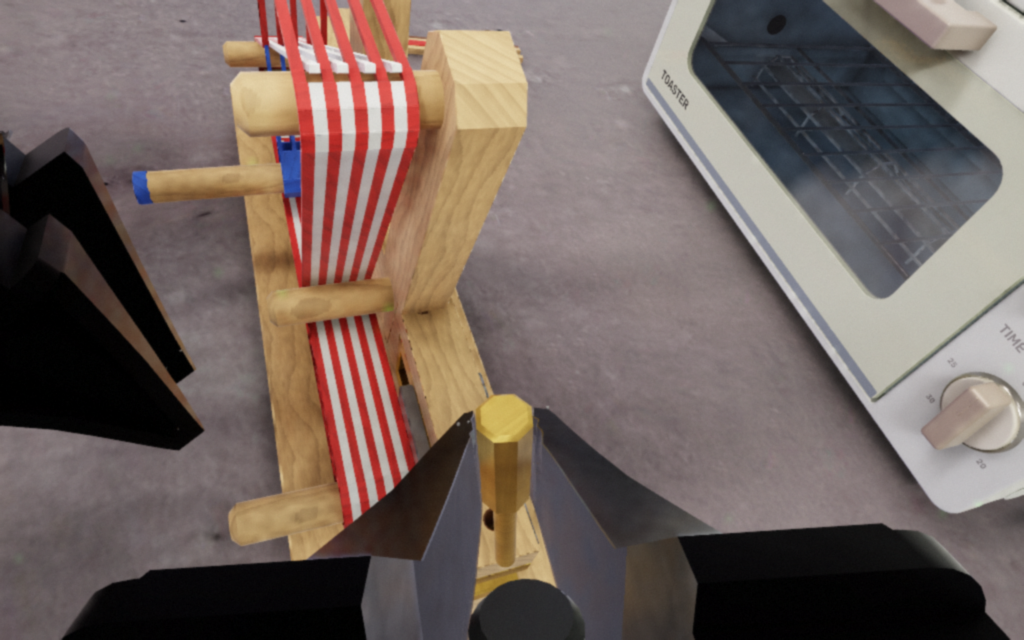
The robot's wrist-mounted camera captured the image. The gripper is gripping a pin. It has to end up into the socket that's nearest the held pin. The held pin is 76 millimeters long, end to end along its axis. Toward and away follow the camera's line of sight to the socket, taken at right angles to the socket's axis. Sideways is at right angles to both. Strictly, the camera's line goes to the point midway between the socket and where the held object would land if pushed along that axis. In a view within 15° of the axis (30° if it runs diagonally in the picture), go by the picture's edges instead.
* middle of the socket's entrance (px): [495, 519]
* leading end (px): [505, 558]
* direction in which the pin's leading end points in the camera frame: [0.00, 0.67, 0.75]
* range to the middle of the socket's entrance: 21.0 cm
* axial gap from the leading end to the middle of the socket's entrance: 8.4 mm
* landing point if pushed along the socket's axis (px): [500, 567]
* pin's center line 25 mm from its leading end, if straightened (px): [523, 528]
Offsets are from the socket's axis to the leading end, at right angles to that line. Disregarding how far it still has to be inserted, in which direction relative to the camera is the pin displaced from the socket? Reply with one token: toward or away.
toward
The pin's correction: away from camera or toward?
Away from the camera.
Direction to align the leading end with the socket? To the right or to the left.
left
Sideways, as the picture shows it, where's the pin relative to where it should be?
Too far right
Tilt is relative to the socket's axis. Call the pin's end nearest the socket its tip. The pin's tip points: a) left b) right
b
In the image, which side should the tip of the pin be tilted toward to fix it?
Left
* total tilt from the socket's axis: 12°
